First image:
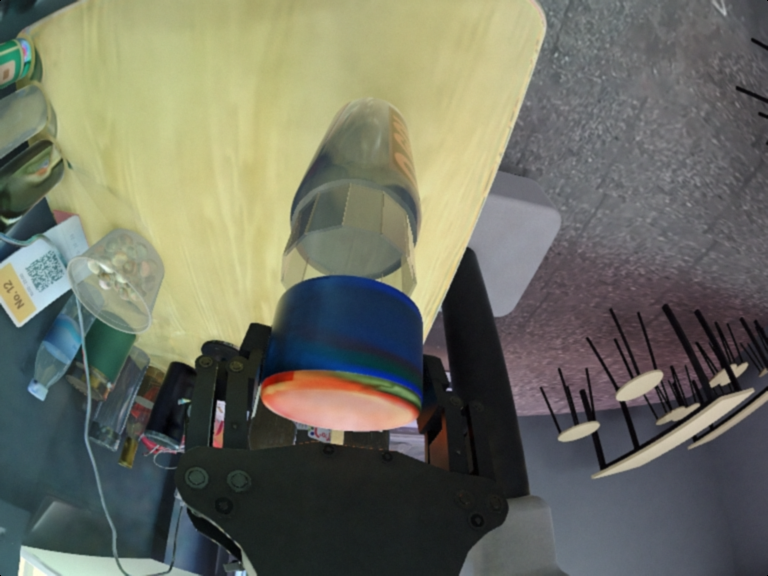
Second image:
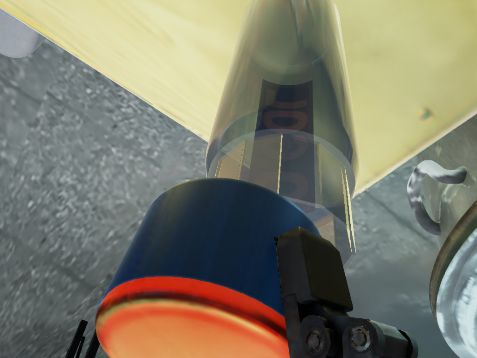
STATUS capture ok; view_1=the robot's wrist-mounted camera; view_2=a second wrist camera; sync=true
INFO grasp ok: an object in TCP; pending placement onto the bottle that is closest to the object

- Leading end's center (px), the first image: (348, 321)
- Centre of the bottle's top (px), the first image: (347, 282)
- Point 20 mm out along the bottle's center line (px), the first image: (342, 320)
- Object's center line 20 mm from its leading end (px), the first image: (344, 364)
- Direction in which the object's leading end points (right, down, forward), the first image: [0.03, -0.79, 0.61]
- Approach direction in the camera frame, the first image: [0.01, -0.71, 0.70]
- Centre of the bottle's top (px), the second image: (275, 248)
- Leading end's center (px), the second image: (233, 248)
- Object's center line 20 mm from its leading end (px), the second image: (218, 298)
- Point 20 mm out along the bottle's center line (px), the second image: (272, 298)
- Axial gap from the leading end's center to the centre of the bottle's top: 0.73 cm
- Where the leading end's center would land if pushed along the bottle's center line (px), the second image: (235, 232)
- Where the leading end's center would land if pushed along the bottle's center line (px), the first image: (350, 308)
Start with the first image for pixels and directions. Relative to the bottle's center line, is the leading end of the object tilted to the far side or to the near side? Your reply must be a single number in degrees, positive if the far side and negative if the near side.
-7
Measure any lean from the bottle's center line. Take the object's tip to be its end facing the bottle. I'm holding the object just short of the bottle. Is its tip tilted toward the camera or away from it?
Toward the camera.
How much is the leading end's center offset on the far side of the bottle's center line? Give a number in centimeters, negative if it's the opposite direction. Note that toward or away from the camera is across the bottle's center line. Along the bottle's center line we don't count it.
1.62
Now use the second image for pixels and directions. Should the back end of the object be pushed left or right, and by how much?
Right, 6°
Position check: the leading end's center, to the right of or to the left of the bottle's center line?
Left
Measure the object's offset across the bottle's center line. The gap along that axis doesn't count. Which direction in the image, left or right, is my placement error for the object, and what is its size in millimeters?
Left, 14.8 mm
